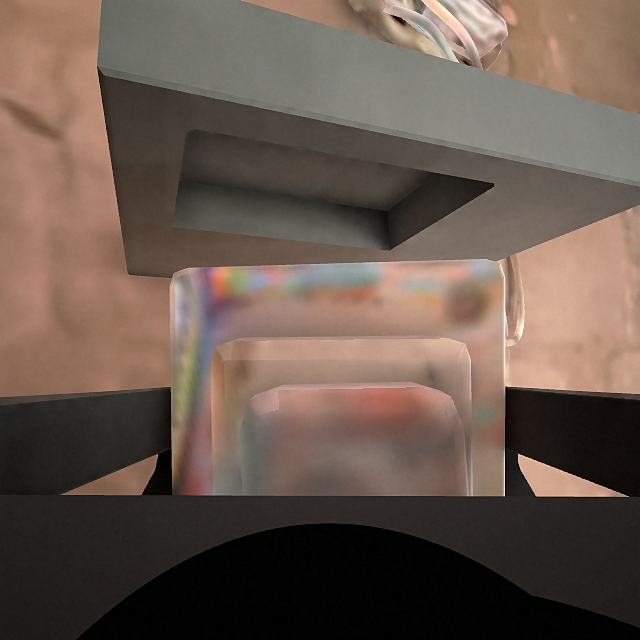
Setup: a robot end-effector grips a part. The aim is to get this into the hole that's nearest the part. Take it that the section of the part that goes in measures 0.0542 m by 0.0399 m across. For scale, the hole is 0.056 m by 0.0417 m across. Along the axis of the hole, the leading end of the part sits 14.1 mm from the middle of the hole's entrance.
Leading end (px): (334, 273)
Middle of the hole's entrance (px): (318, 207)
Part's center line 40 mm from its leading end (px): (340, 471)
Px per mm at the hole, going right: 4.8
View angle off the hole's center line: 67 deg
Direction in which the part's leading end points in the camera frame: [-0.03, -1.00, -0.01]
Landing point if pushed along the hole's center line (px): (332, 207)
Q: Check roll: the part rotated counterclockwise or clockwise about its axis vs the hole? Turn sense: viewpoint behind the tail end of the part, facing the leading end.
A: Counterclockwise
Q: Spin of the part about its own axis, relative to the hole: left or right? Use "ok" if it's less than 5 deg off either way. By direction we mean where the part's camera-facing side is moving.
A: Left
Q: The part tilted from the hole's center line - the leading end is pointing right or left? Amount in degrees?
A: Left, 1 deg
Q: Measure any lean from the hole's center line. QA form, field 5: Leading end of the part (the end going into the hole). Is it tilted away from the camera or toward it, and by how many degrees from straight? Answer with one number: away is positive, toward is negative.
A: -10°
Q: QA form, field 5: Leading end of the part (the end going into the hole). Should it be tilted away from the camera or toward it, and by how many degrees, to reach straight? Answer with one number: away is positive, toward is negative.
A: 10°
